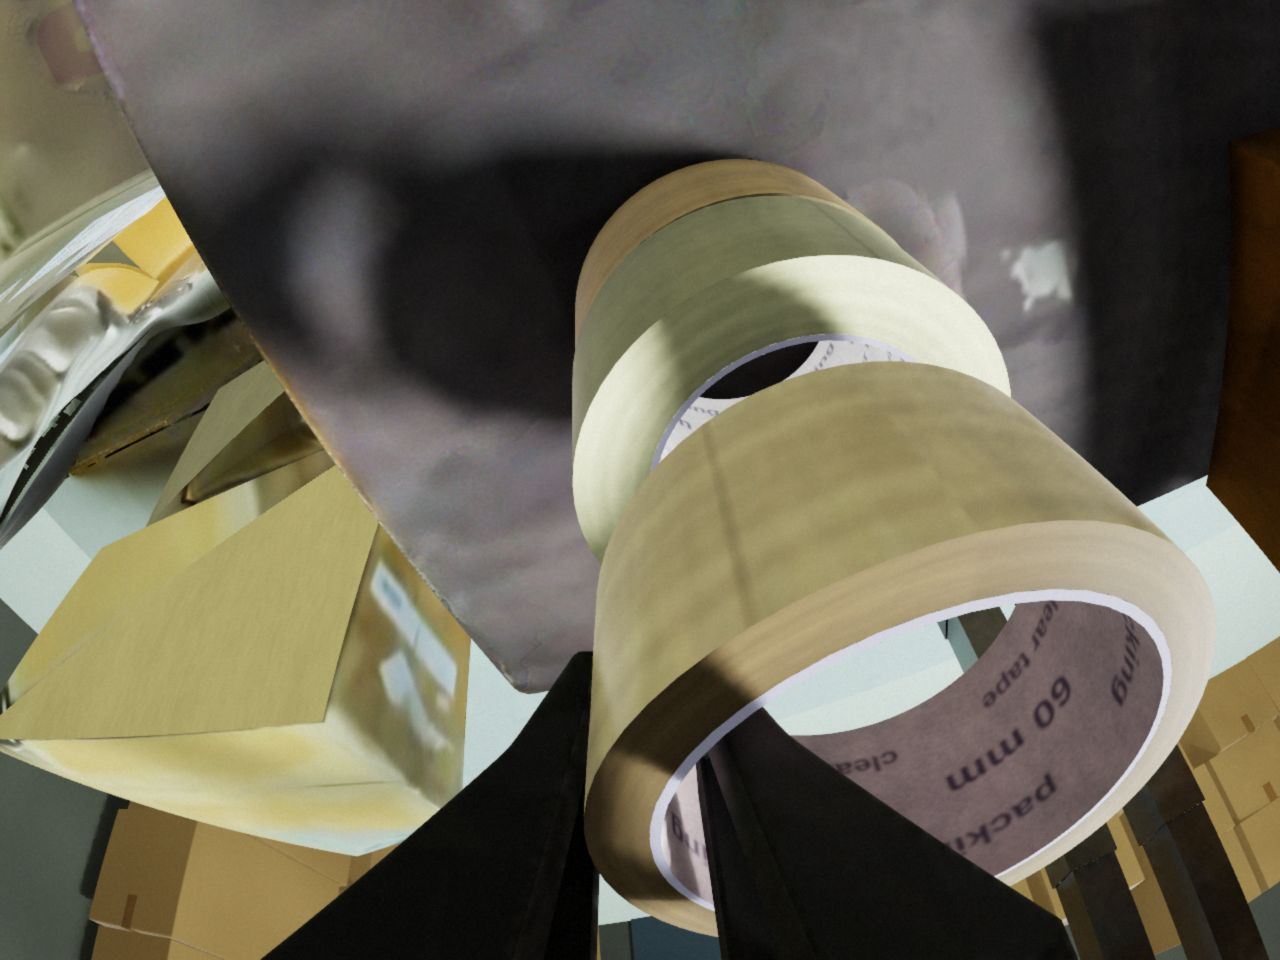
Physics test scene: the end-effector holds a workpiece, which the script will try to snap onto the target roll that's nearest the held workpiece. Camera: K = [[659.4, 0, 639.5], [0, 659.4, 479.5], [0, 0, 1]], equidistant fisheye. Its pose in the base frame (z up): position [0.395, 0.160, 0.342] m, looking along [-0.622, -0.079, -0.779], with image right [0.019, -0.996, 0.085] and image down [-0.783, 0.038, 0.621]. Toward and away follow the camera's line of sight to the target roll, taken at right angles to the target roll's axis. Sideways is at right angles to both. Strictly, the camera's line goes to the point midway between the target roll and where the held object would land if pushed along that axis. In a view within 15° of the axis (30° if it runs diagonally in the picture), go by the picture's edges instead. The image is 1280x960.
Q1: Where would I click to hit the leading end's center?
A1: (853, 606)

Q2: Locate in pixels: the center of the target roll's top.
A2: (809, 480)

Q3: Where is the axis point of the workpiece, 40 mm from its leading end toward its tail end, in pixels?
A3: (920, 776)

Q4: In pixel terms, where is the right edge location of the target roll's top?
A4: (1012, 386)

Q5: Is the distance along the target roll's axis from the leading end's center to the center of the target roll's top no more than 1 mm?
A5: No

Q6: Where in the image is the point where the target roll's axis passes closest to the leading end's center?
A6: (867, 617)

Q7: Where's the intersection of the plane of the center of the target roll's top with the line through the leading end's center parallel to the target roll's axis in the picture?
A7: (795, 467)

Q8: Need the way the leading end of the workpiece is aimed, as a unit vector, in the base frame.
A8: [-0.17, -0.07, -0.98]

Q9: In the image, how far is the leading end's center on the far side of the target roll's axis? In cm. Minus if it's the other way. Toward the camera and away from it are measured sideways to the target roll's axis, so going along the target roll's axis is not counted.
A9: -0.54

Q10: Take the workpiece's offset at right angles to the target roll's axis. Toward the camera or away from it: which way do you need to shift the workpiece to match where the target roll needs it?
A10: Away

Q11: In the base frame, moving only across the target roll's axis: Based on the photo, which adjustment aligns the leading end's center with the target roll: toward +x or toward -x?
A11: -x

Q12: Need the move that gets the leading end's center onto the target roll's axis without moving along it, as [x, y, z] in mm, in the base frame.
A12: [-4.0, -4.1, 0.0]

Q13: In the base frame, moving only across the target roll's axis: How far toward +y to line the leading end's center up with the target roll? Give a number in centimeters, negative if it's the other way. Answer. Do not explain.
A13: -0.41

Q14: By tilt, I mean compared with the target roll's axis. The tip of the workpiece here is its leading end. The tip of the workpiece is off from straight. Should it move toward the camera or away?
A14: toward

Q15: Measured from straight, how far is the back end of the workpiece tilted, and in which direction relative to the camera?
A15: 11°, toward the camera

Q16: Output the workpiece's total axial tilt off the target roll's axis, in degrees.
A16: 11 degrees
